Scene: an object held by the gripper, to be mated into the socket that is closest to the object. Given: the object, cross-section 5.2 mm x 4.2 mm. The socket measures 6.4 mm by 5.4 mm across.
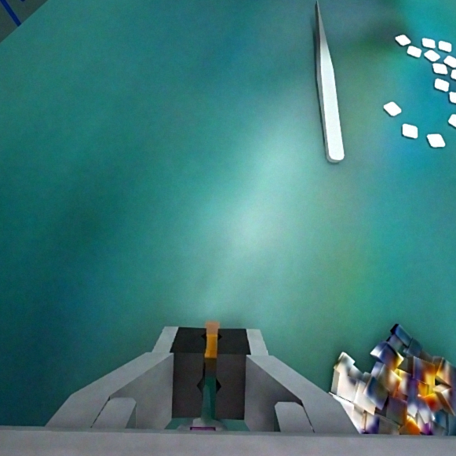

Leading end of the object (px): (210, 372)
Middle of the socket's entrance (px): (202, 433)
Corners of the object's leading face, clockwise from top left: (203, 367), (218, 368), (218, 377), (202, 377)
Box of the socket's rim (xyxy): [190, 427, 213, 439]
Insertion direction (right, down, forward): [-0.03, 0.94, -0.34]
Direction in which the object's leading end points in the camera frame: [-0.03, 1.00, 0.06]
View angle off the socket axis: 65°
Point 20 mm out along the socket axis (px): (206, 352)
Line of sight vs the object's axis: 51°
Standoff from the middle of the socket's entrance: 12 mm
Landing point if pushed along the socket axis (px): (208, 416)
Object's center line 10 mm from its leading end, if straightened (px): (212, 339)

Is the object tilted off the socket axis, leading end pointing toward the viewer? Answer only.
No

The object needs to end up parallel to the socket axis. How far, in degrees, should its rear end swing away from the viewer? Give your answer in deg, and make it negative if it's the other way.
23

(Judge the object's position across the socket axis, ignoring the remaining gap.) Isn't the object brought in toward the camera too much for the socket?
No

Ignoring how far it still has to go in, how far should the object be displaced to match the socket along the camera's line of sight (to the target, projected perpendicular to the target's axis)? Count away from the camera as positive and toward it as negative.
-9 mm

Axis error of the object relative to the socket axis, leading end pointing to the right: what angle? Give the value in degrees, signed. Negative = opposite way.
1
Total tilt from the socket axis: 23°
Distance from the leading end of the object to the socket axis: 9 mm
